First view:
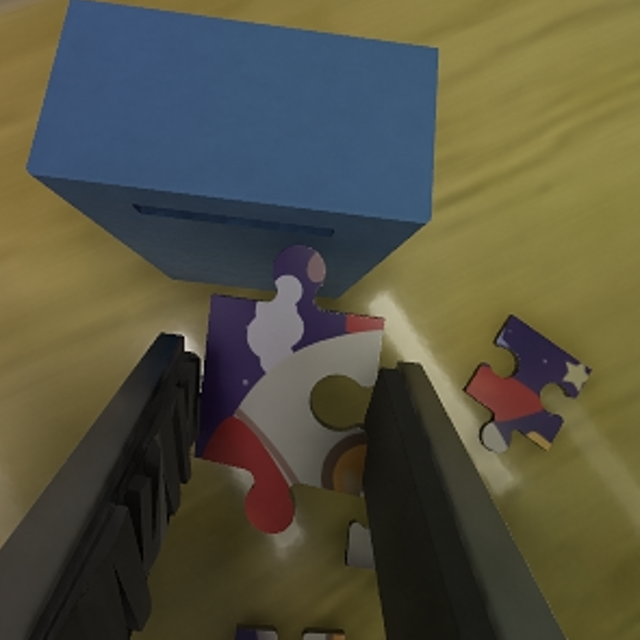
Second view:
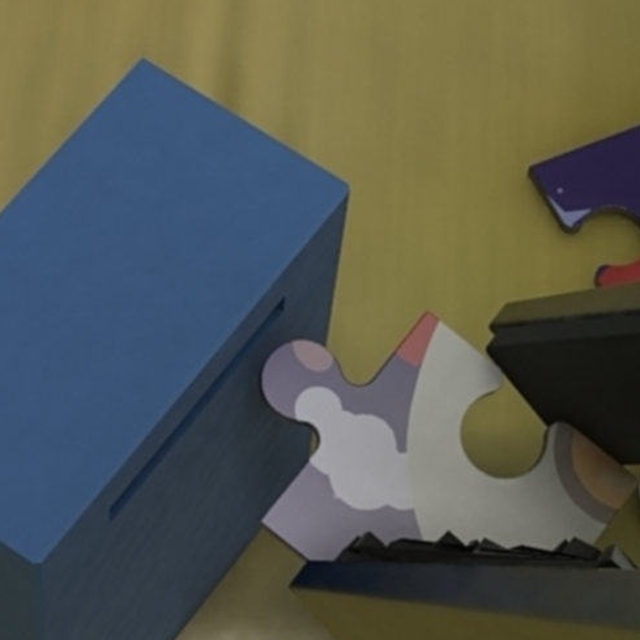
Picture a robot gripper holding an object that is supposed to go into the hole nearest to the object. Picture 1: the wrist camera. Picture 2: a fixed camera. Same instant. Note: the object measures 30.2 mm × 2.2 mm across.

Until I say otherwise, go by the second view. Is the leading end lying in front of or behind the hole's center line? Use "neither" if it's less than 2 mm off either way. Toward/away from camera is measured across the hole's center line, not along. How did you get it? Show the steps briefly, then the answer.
The second view: leading end at [268, 356], hole at [199, 407]
The first view: leading end at [302, 244], hole at [235, 221]
Let g be the gap along the axis, d the offset away from the second view's camera, and s the offset downward in the second view
s ≈ -8.7 mm
In the second view it looks 3.3 mm out along the axis: 0.97 g + 0.25 d = 3.3
In the first view it looks 11.8 mm across the axis (right is positive): 0.55 d - 0.83 s = 11.8
Solving: g = 1.3 mm, d = 8.3 mm
Answer: Behind
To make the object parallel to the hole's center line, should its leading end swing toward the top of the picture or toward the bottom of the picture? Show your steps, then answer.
Leading end at [268, 356]
30 mm back along its center line: [482, 527]
If it were straight, that would be at [498, 502]
The difference has a component of 28.4 px toward the bottom of the picture
At about 9.25 px/mm, that's 28.4 / 9.25 = 3.1 mm
Its rear end leans asin(3.1 / 30) = 6° that way, so its leading end points toward the top of the picture
Answer: Down
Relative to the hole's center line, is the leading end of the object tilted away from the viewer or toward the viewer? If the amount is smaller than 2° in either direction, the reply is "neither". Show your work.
If it were straight, the object would be seen about 76° from end-on
It's seen about 89° from end-on
Its rear end leans 89 - 76 = 13° away from the viewer, so its leading end points toward the viewer
Answer: Toward
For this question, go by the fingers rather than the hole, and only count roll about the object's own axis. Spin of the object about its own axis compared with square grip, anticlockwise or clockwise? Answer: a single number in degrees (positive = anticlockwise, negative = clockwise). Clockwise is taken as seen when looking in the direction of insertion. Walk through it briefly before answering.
Across its leading end, its midline runs from [249, 379] to [287, 332]
Square in the fingers, that would run from [250, 377] to [285, 334]
So it's rolled about 12° anticlockwise
Answer: 12
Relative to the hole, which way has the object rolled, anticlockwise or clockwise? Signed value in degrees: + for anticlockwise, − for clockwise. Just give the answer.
13
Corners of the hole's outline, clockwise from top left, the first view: [130, 204], [335, 229], [331, 237], [140, 213]
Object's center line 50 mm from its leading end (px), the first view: [268, 522]
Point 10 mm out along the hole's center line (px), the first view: [226, 282]
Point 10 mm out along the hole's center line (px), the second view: [276, 457]
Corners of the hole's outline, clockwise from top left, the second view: [285, 294], [283, 312], [109, 524], [109, 508]
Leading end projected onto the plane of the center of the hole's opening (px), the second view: [258, 349]
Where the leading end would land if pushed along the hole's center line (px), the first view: [303, 237]
